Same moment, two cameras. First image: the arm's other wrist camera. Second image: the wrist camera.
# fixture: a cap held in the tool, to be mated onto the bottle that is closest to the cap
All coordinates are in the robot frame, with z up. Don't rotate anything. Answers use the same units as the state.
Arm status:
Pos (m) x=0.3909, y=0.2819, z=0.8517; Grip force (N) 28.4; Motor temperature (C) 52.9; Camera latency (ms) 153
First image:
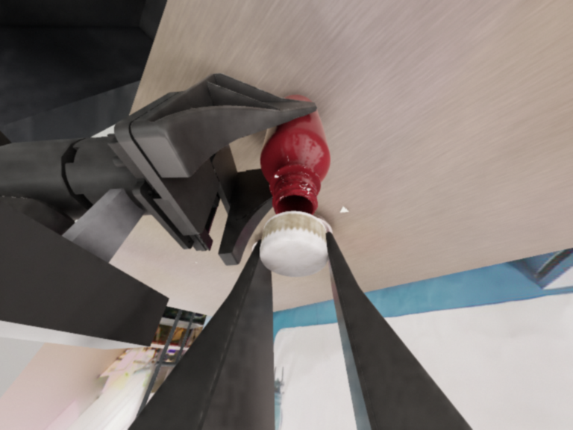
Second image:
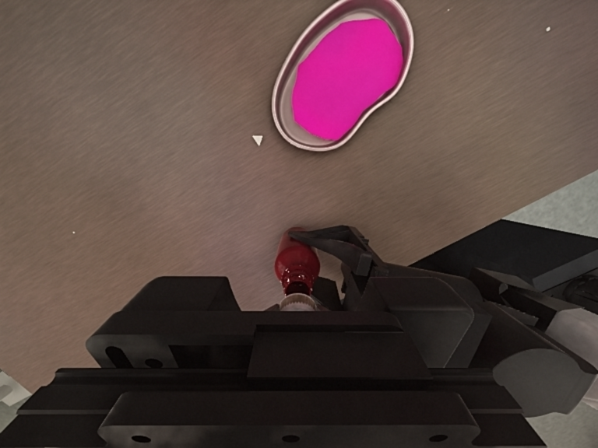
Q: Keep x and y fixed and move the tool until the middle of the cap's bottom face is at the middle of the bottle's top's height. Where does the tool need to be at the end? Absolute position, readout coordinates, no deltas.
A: x=0.3909, y=0.2819, z=0.8322
